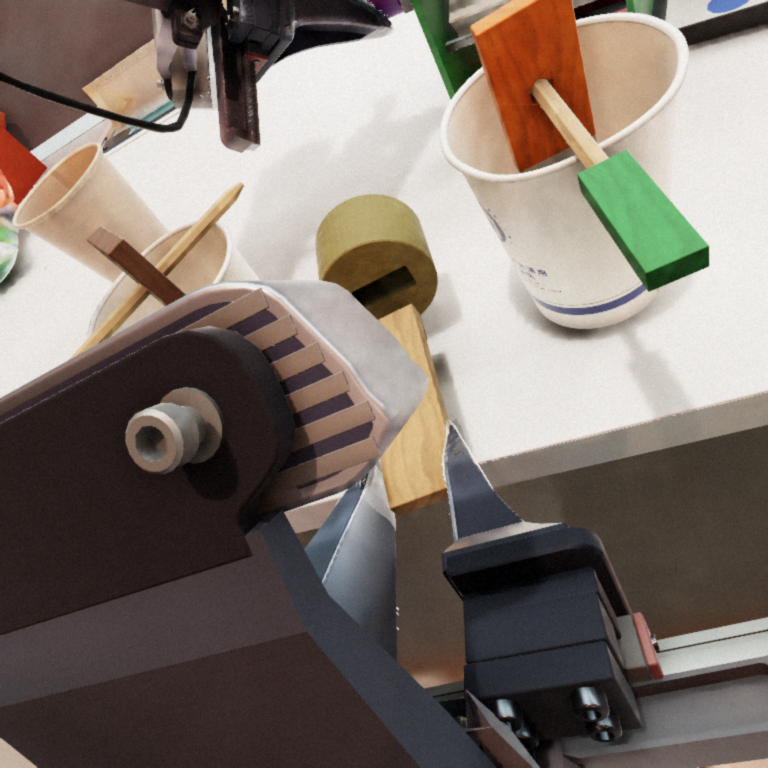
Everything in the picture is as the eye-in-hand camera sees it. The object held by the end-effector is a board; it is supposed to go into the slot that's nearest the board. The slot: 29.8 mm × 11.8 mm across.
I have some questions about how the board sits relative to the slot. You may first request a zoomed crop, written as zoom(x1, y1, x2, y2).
zoom(110, 200, 510, 600)
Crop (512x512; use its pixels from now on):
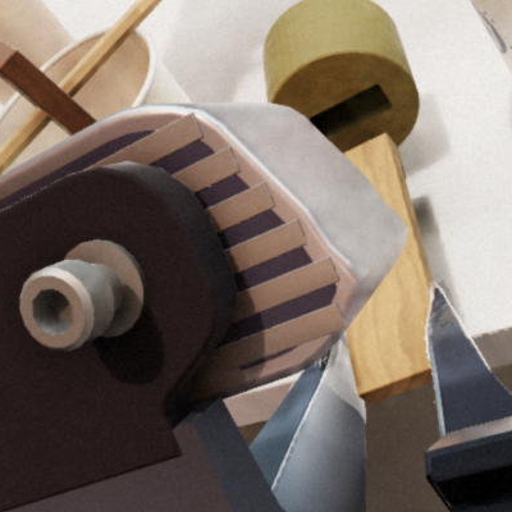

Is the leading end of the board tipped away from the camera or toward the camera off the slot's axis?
Toward

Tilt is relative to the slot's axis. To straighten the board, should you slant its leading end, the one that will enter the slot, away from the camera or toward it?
away

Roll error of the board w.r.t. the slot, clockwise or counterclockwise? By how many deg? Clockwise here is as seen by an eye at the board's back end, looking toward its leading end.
Counterclockwise, 1°

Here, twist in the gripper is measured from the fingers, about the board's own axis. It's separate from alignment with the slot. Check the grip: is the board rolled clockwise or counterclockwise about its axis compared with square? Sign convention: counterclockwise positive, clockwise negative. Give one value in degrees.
1

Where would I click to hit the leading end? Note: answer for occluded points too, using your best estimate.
(355, 155)

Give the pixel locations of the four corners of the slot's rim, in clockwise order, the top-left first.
(296, 124), (378, 83), (393, 107), (314, 146)

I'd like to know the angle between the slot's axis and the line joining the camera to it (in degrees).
41°

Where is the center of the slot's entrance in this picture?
(345, 116)

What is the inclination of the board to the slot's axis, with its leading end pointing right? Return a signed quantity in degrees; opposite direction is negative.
0

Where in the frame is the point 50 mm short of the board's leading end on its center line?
(384, 285)

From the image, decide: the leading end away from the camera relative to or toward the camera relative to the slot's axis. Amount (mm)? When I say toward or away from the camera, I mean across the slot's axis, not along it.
Away, 6 mm

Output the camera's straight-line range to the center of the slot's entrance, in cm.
22.6 cm

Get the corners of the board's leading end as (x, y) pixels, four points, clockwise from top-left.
(314, 166), (385, 130), (396, 145), (326, 179)

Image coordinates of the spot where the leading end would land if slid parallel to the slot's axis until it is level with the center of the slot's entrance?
(349, 130)
